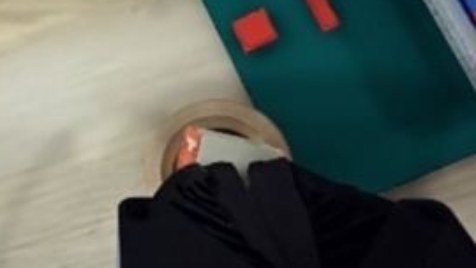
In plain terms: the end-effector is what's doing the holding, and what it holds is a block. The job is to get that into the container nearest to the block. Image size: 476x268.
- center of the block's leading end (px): [216, 170]
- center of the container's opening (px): [217, 171]
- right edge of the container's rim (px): [275, 170]
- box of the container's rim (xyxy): [161, 115, 274, 227]
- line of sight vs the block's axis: 15°
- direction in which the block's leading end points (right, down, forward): [-0.01, -0.09, 1.00]
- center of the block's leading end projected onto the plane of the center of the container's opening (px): [216, 171]
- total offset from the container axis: 0.1 mm
